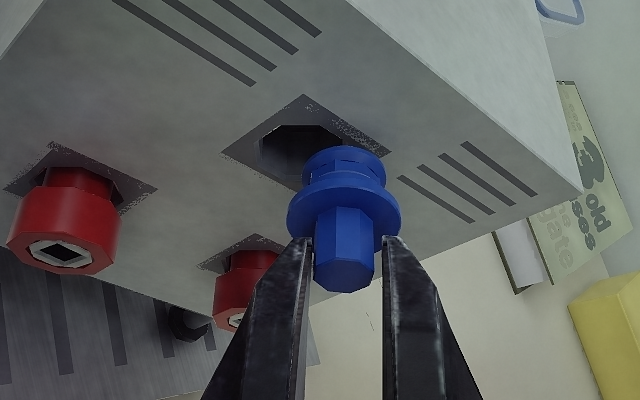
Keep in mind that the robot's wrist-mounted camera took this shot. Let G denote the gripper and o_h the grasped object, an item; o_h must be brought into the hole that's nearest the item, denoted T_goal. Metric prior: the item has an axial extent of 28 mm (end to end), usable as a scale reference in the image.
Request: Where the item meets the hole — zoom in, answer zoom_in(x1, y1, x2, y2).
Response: zoom_in(140, 0, 460, 320)
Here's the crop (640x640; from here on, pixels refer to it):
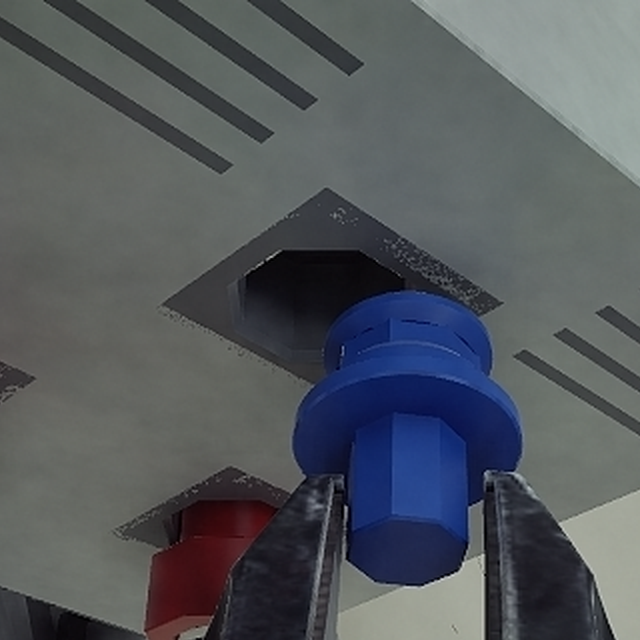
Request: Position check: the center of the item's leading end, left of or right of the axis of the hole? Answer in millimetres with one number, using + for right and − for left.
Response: 9.4
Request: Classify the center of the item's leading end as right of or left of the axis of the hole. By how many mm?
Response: right, 9.4 mm
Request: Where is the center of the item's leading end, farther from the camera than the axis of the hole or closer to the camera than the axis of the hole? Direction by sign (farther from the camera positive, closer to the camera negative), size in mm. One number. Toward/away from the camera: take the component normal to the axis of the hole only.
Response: -2.2
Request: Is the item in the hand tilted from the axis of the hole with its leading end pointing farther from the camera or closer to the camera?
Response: farther
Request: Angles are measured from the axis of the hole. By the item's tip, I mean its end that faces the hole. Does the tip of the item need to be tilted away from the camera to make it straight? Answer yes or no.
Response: no
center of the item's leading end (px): [407, 340]
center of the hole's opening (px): [322, 306]
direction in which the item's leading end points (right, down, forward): [0.03, -0.74, 0.67]
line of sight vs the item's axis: 45 degrees
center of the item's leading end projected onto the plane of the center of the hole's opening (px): [407, 295]
